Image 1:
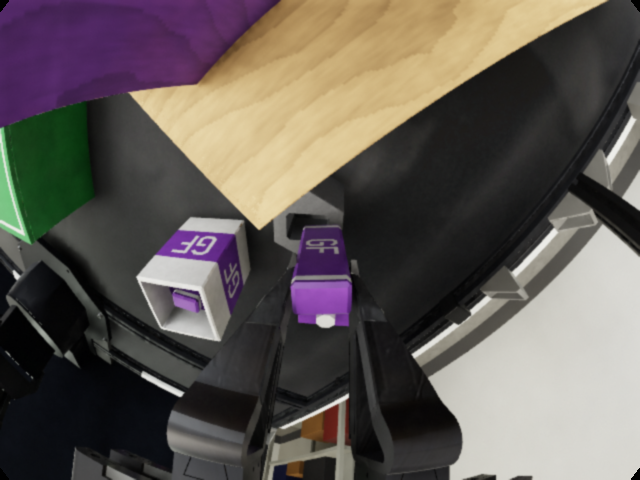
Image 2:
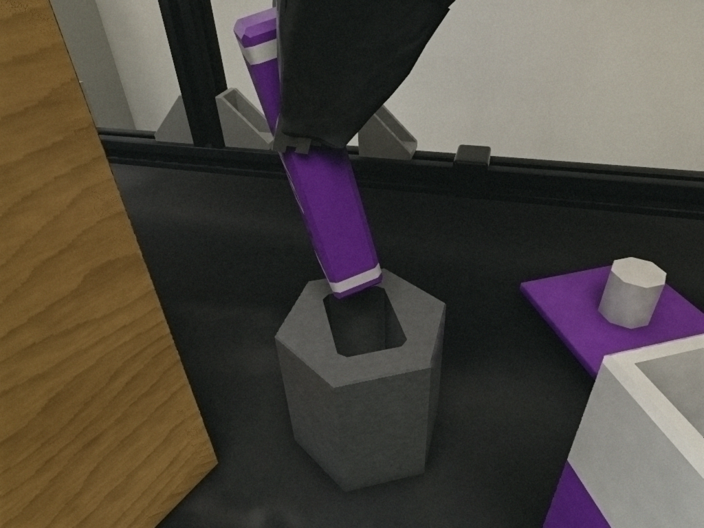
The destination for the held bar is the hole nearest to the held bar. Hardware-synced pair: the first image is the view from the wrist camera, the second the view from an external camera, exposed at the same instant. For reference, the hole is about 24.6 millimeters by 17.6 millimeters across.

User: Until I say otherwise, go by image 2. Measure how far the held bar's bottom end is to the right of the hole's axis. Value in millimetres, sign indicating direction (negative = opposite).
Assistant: -2.4
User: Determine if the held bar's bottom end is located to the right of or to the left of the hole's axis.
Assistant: Left
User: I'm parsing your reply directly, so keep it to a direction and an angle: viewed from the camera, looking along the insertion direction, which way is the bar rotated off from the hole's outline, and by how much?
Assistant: counterclockwise 5°
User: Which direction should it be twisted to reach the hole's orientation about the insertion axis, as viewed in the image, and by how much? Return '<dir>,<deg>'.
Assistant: clockwise,5
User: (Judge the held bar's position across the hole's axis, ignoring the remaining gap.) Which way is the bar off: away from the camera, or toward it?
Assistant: away
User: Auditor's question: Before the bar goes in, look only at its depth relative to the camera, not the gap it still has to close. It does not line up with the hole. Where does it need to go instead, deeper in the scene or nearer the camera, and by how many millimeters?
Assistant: Nearer the camera, 8.8 mm
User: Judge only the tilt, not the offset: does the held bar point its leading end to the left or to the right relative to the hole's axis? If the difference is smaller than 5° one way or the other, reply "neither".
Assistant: Right
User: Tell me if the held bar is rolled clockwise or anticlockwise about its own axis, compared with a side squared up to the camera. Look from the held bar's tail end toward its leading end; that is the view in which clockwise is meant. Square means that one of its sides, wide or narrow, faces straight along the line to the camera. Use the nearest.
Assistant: Anticlockwise
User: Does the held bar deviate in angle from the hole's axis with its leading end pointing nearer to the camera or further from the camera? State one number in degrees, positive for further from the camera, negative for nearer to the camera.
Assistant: -1
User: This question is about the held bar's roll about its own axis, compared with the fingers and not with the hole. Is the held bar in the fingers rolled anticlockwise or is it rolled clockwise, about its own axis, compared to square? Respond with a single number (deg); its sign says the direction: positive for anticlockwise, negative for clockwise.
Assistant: +7
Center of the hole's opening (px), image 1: x=307, y=227
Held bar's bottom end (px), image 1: x=322, y=235
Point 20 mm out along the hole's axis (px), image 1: x=303, y=247
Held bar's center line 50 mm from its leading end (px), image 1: x=321, y=280
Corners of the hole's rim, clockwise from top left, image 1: x=286, y=212, x=329, y=215, x=328, y=242, x=286, y=239
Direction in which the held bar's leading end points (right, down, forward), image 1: [0.01, -0.35, 0.94]
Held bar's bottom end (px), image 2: x=350, y=273
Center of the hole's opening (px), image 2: x=362, y=318
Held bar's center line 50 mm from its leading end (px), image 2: x=289, y=87
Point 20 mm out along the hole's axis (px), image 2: x=359, y=255
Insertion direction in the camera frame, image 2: [0.05, 0.81, 0.59]
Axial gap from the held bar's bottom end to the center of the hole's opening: 8.2 mm
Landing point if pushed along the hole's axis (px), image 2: x=352, y=297
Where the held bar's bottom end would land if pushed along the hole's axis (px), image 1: x=323, y=228
